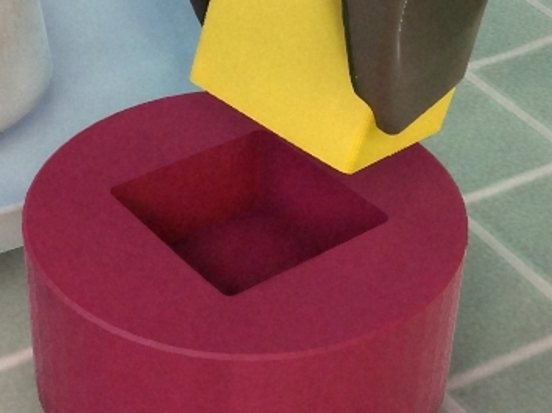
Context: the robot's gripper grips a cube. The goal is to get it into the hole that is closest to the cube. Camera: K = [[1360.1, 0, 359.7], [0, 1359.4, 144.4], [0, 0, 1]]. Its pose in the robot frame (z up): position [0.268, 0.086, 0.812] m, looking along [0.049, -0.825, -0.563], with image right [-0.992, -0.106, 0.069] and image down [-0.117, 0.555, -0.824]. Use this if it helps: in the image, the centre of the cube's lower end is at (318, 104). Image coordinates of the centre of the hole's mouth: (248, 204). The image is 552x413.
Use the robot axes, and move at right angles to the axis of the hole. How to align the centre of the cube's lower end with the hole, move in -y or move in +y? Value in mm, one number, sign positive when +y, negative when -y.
8
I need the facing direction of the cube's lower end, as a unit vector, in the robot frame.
[0.24, 0.16, -0.96]
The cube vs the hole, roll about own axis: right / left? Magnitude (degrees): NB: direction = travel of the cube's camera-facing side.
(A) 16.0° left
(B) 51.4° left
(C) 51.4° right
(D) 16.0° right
D
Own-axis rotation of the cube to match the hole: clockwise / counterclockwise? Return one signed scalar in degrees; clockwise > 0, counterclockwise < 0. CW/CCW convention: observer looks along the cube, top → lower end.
16.0
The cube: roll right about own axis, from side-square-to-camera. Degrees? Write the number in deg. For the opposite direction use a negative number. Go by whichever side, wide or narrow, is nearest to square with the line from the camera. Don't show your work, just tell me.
-25.1
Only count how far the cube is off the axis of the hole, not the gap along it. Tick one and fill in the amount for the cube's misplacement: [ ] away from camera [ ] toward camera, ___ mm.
Away from camera, 6 mm
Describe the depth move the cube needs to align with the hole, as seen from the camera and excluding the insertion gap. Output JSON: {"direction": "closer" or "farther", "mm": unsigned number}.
{"direction": "closer", "mm": 6}
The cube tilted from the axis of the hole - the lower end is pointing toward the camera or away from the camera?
Toward
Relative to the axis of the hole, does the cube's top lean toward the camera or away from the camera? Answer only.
Away
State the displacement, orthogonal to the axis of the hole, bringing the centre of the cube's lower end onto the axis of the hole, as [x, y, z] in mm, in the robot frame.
[10.6, 7.5, 0.0]
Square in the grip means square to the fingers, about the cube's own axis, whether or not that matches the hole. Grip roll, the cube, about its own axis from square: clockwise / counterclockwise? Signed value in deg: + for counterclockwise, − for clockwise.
8.9
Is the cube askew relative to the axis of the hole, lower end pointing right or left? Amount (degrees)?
Left, 14.7°
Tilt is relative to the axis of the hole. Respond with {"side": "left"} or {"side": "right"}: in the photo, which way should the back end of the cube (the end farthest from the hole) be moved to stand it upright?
{"side": "left"}
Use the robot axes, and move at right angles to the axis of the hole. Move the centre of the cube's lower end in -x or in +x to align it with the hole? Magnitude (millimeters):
+x, 11 mm
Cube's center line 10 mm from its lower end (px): (335, 54)
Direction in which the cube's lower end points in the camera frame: [-0.32, 0.85, 0.42]
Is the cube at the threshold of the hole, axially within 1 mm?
No
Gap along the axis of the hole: 18 mm
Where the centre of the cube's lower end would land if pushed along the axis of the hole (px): (312, 187)
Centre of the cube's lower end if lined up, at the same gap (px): (251, 120)
